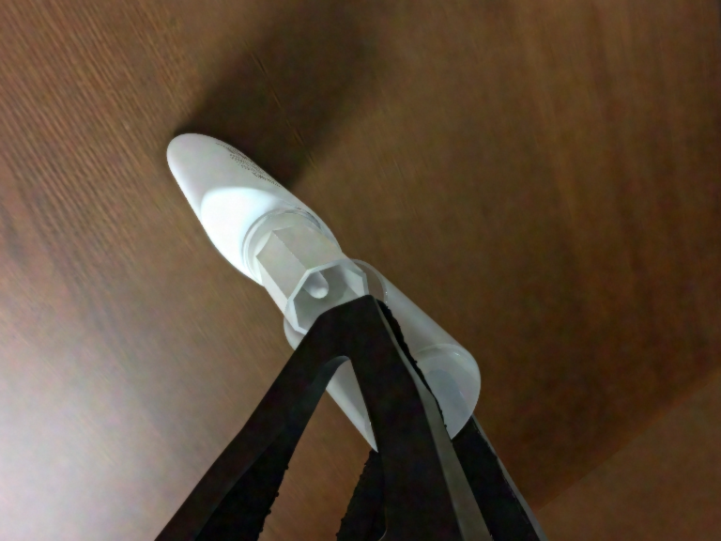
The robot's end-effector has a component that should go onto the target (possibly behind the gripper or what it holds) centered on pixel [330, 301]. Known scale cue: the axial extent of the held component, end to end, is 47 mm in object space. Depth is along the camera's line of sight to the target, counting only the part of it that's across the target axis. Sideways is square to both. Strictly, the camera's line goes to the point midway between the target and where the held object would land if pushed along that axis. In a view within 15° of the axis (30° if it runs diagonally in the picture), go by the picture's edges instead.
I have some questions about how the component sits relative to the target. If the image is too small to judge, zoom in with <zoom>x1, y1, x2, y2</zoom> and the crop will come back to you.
<zoom>220, 210, 390, 380</zoom>
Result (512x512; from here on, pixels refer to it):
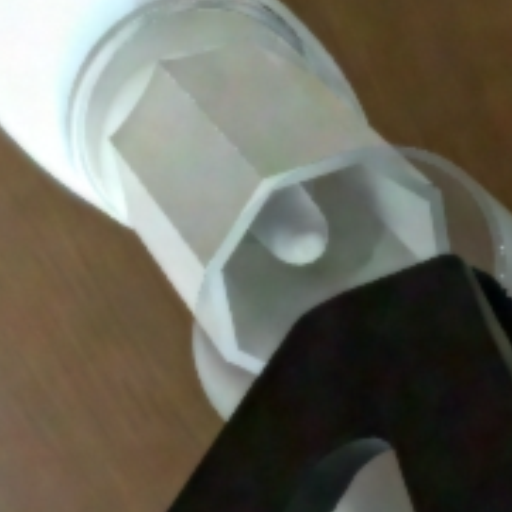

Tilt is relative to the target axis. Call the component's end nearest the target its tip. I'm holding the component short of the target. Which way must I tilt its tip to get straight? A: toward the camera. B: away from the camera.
B

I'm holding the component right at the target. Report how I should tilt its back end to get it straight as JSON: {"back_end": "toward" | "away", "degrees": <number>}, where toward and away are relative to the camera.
{"back_end": "toward", "degrees": 4.3}

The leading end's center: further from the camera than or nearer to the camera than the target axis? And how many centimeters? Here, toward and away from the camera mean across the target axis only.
0.15 cm nearer

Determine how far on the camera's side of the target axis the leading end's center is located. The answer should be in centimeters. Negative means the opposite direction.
0.15

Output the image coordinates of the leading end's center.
(353, 302)

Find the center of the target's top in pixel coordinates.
(334, 275)

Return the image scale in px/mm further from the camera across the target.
8.7

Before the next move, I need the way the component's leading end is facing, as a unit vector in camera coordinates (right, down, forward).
[-0.46, -0.40, 0.80]

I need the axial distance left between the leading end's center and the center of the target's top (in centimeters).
0.80

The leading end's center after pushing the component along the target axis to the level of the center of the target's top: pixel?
(322, 267)

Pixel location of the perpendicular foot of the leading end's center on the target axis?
(365, 310)

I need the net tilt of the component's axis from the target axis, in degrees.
4.5
